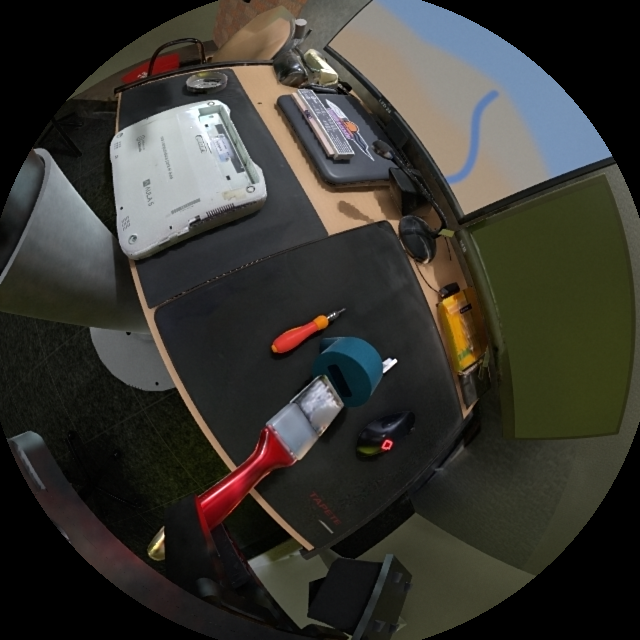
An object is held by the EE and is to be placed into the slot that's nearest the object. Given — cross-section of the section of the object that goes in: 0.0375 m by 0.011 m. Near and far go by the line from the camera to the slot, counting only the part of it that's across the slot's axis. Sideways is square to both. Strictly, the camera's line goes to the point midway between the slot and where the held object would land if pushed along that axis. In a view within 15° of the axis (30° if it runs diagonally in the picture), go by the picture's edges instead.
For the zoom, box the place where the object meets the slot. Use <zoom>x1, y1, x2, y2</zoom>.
<zoom>210, 330, 410, 530</zoom>
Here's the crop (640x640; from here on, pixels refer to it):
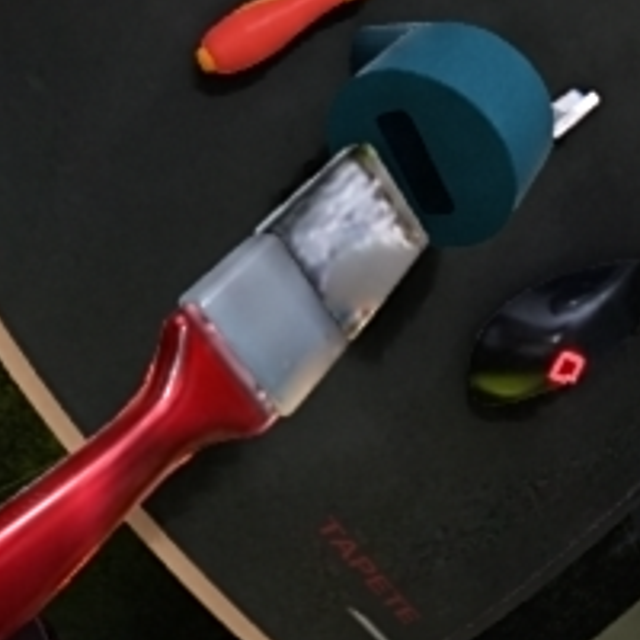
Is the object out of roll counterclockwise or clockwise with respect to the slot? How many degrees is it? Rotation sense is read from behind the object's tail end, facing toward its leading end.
Counterclockwise, 6°
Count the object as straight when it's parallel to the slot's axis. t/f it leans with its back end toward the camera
true
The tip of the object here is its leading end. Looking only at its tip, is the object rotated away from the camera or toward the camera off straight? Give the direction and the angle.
Away from the camera, 2°
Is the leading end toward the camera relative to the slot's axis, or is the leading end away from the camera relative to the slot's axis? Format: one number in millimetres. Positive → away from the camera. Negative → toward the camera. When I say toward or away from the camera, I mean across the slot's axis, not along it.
-9.7
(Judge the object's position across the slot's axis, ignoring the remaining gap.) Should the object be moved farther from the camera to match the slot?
Yes
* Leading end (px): (390, 193)
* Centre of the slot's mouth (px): (415, 165)
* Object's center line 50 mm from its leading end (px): (291, 300)
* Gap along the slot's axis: 25.0 mm
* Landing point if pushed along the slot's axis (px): (430, 148)
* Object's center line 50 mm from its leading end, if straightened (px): (290, 302)
